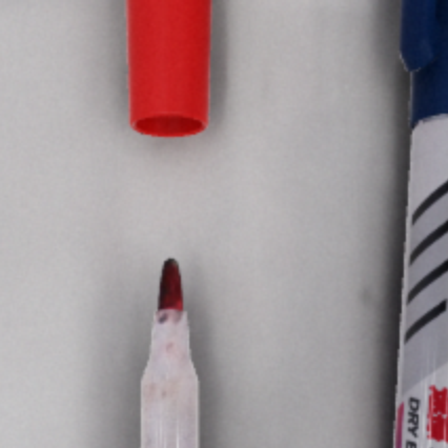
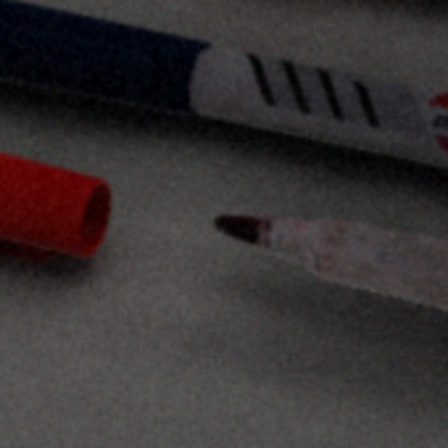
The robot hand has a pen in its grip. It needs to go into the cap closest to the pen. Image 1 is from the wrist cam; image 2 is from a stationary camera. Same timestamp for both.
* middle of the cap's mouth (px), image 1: (168, 126)
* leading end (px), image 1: (170, 258)
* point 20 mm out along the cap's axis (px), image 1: (169, 284)
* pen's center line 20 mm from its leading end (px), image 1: (169, 409)
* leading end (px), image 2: (214, 221)
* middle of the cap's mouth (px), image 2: (95, 218)
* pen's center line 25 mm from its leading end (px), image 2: (393, 262)
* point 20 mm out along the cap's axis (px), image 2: (233, 253)
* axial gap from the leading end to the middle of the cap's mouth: 17.1 mm
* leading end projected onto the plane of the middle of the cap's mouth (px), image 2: (95, 192)
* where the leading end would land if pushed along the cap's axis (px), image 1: (170, 117)
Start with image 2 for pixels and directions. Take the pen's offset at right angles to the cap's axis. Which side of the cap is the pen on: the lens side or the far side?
the lens side
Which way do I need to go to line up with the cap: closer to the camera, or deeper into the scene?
Deeper into the scene.
